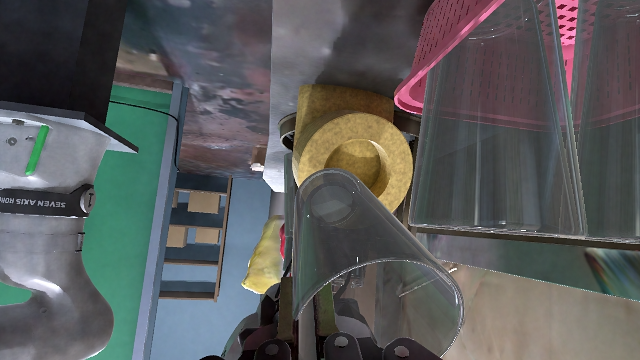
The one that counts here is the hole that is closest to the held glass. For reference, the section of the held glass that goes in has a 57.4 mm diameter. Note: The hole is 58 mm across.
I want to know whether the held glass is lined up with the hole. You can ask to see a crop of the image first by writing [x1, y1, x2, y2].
[170, 30, 500, 360]
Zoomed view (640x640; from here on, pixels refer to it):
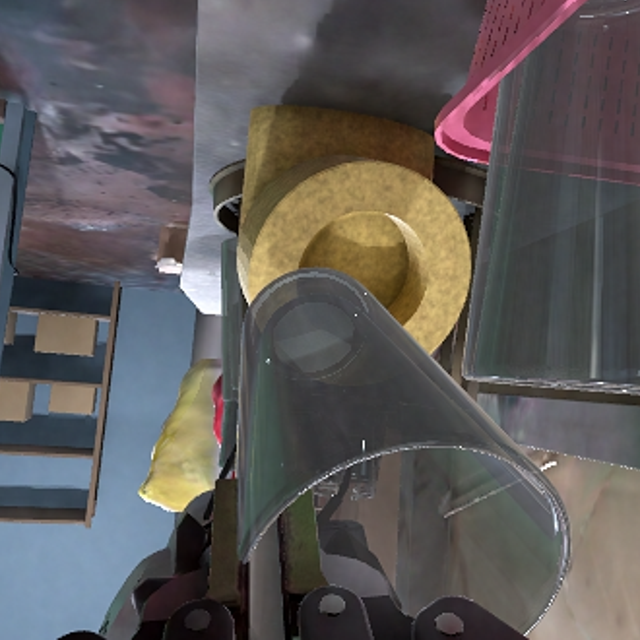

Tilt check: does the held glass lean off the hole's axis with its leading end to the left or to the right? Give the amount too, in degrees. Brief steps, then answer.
Leading end at [310, 330]
50 mm back along its center line: [337, 401]
If it were straight, that would be at [345, 382]
The difference has a component of 7.1 px to the left
At about 3.1 px/mm, that's 7.1 / 3.1 = 2.3 mm
Its tail end leans asin(2.3 / 50) = 3° that way, so its leading end points to the right
So: Right, 3 degrees

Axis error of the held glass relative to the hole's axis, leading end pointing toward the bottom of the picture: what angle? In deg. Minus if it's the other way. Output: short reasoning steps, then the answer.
Leading end at [310, 330]
50 mm back along its center line: [337, 401]
If it were straight, that would be at [345, 382]
The difference has a component of 18.9 px toward the bottom of the picture
At about 2.93 px/mm, that's 18.9 / 2.93 = 6.5 mm
Its tail end leans asin(6.5 / 50) = 7° that way, so its leading end points toward the top of the picture
So: -7

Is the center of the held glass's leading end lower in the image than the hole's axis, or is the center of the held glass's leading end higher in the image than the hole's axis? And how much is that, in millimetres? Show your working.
Leading end at [310, 330], hole at [363, 279]
Gap along the axis ≈ 21.8 mm
Pushed straight in, it lands at [299, 313]
Its miss has a component of 31.0 px toward the bottom of the picture
Scale that way ≈ 2.27 px/mm
Offset = 31.0 / 2.27 = 13.7 mm
So: Lower, 13.7 mm

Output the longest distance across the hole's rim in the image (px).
138 px

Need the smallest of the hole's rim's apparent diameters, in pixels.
126 px

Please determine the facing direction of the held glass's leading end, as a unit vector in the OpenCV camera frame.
[-0.14, -0.39, 0.91]
